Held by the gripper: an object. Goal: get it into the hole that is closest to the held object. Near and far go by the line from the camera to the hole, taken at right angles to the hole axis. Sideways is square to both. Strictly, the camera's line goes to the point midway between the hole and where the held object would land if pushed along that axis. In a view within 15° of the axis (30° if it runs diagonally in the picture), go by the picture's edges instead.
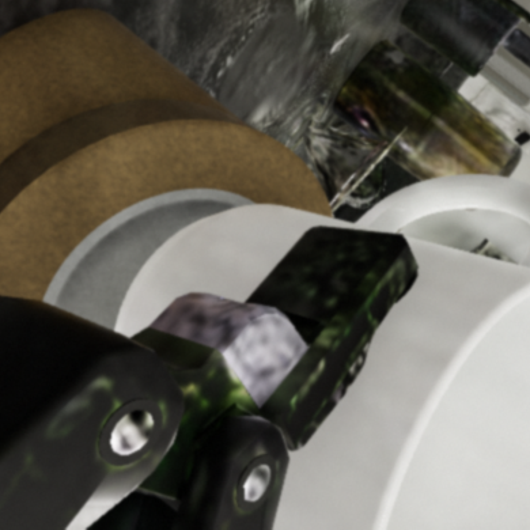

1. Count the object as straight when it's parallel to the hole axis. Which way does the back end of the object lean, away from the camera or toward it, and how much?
Toward the camera, 6 degrees.
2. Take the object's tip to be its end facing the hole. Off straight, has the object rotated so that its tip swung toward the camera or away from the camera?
Away from the camera
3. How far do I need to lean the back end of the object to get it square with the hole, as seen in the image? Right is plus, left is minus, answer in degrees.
-11°
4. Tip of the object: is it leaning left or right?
Left.
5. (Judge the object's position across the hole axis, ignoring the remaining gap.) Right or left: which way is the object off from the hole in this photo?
It's off to the right.
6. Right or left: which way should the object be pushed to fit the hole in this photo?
It should be pushed to the left.
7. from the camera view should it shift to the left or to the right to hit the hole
to the left
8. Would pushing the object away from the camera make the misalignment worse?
No
